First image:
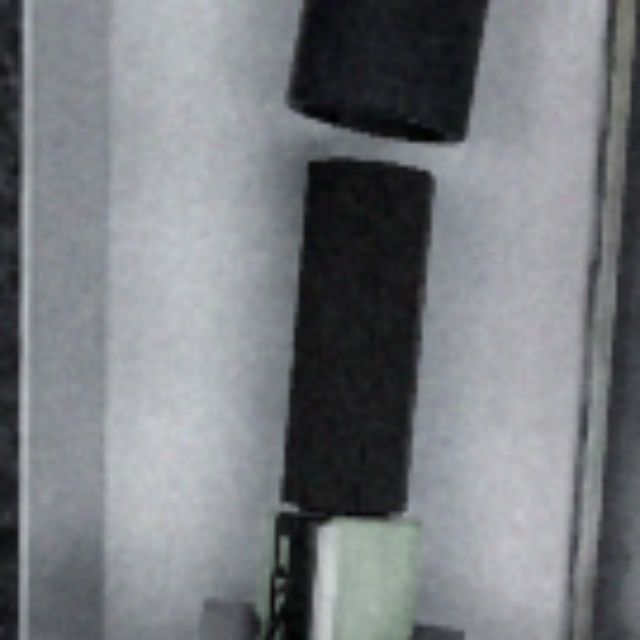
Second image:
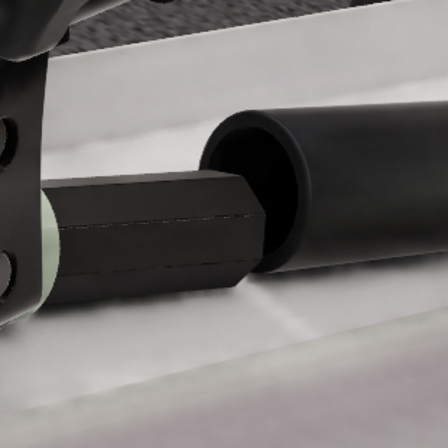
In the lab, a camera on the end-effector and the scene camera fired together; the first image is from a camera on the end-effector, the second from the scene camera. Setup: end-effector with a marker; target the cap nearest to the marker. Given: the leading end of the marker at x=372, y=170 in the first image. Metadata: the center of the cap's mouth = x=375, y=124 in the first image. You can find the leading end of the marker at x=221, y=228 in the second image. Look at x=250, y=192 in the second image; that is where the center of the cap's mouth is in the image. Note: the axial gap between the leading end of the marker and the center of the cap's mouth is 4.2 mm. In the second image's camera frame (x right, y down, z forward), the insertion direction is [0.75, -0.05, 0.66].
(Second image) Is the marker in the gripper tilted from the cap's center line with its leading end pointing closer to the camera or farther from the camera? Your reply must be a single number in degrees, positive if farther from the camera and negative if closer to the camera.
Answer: 6

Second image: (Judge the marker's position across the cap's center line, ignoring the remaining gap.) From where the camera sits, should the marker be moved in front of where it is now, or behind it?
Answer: in front

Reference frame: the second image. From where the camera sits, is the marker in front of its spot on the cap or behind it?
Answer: behind

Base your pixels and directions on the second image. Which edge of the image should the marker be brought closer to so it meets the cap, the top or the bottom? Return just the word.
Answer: top

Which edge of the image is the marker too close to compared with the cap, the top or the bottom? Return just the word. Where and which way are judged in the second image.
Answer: bottom

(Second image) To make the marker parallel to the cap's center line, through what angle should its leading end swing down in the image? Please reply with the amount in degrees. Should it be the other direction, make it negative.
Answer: -1
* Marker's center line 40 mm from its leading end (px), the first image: x=341, y=544
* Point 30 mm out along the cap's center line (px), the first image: x=325, y=411
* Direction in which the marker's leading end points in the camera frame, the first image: [0.09, -0.99, -0.08]
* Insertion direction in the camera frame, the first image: [0.18, -0.98, -0.12]
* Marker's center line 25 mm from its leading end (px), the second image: x=75, y=239
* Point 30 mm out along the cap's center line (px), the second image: x=57, y=208
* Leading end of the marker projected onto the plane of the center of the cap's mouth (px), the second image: x=247, y=225
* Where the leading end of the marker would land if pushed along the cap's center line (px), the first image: x=379, y=130

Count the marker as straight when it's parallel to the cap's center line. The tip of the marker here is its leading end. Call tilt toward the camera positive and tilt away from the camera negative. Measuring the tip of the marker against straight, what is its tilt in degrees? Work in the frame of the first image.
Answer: -3°

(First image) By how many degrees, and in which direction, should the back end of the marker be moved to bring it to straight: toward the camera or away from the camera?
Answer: 3°, away from the camera
